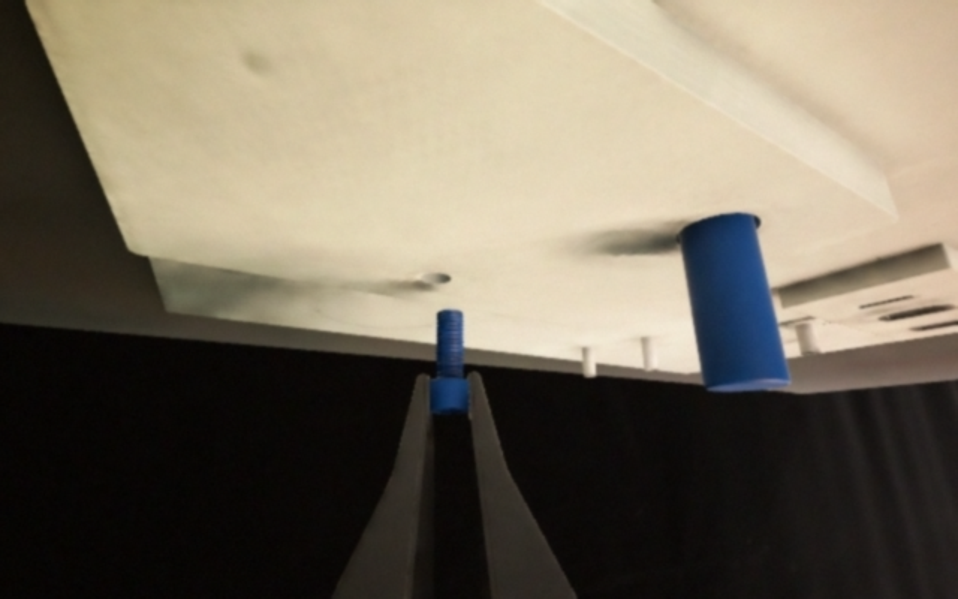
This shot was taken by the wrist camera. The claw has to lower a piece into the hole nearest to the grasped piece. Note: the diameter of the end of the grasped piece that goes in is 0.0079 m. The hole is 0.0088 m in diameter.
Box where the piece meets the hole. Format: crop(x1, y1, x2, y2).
crop(340, 240, 520, 420)
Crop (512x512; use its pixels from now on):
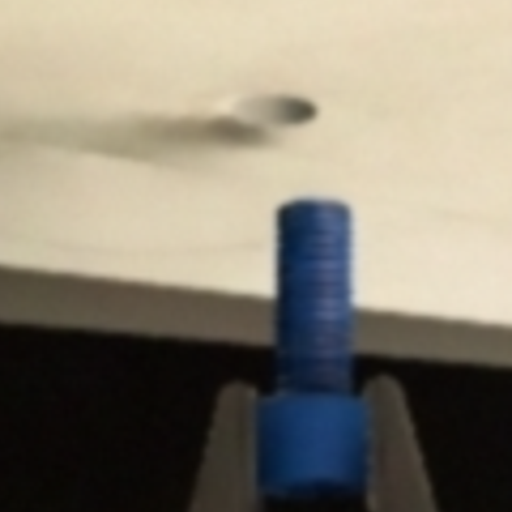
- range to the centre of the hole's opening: 13.0 cm
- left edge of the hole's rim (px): [229, 110]
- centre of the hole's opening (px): [273, 112]
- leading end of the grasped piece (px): [314, 211]
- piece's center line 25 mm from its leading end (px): [312, 458]
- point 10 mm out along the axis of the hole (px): [270, 204]
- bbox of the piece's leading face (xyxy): [276, 198, 353, 224]
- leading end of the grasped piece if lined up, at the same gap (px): [270, 204]
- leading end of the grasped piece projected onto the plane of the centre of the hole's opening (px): [316, 120]
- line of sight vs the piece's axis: 70 deg
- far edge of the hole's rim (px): [274, 127]
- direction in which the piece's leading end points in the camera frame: [-0.02, -0.93, 0.36]

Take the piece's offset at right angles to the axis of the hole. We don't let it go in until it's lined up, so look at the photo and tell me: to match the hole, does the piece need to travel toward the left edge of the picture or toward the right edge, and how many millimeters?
Toward the left edge, 4 mm

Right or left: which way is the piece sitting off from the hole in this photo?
right
